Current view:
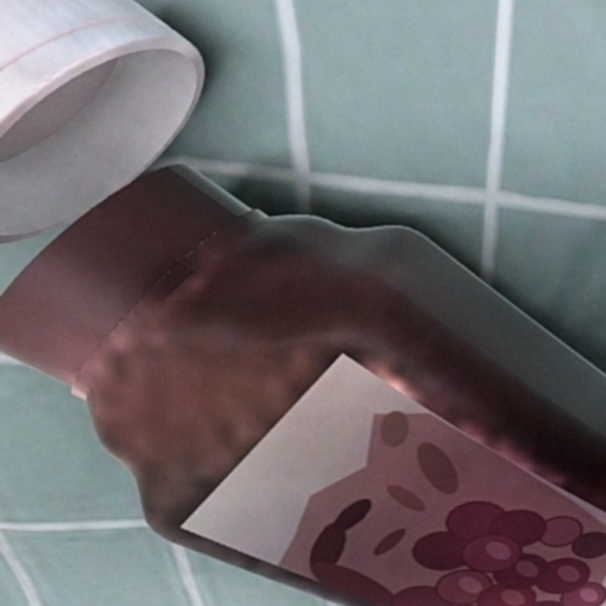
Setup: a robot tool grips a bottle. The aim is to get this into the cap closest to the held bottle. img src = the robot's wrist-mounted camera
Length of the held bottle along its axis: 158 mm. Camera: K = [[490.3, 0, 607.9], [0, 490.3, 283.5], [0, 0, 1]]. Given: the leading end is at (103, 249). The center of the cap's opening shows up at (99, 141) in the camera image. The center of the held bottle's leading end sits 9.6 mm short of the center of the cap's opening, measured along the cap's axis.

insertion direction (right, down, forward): [-0.70, -0.60, -0.39]
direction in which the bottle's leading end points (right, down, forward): [-0.69, -0.60, -0.41]
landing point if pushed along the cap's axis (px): (32, 209)
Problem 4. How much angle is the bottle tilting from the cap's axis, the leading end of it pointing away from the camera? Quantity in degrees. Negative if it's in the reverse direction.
-1
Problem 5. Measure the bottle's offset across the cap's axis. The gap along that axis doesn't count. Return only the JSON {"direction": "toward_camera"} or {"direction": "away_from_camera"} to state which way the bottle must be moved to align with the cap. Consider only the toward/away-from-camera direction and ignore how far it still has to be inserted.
{"direction": "toward_camera"}
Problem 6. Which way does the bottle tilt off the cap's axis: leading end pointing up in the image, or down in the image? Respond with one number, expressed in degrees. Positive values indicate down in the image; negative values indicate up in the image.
0
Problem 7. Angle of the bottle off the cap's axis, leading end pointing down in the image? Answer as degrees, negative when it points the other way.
0
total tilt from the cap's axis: 1°
